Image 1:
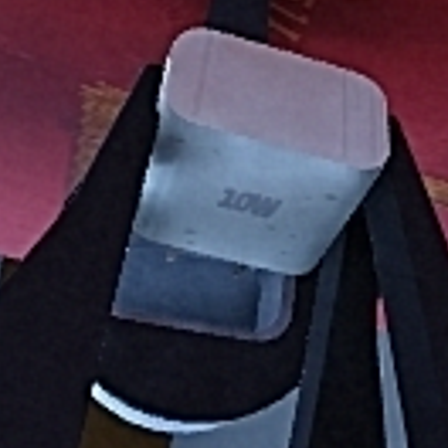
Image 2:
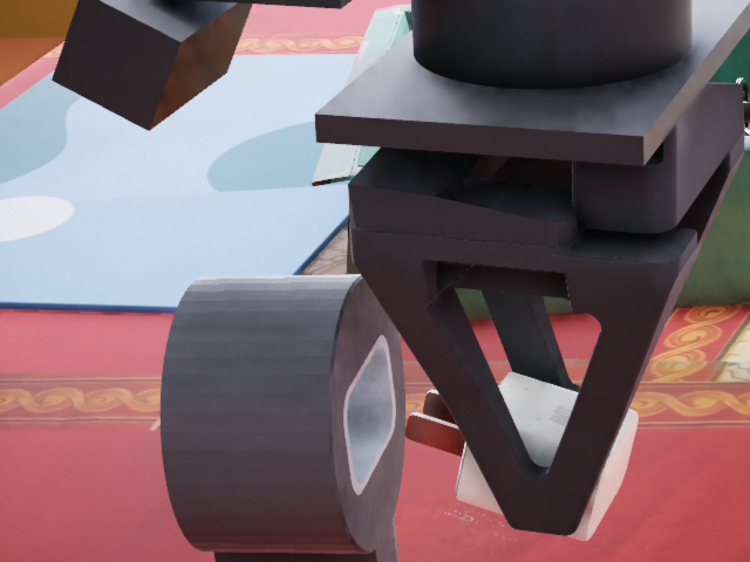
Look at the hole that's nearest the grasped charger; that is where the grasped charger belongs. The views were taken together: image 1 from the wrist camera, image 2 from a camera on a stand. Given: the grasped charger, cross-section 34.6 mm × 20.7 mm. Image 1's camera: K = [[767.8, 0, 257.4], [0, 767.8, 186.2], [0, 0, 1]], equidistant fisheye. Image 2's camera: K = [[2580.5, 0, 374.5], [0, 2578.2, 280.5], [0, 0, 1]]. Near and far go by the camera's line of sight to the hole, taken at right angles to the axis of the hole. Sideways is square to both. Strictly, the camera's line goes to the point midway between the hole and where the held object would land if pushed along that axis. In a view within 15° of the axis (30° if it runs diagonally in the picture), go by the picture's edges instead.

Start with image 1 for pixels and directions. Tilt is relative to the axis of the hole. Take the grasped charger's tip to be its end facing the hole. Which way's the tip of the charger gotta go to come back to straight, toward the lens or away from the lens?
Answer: Away
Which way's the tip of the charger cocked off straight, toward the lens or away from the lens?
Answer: Toward
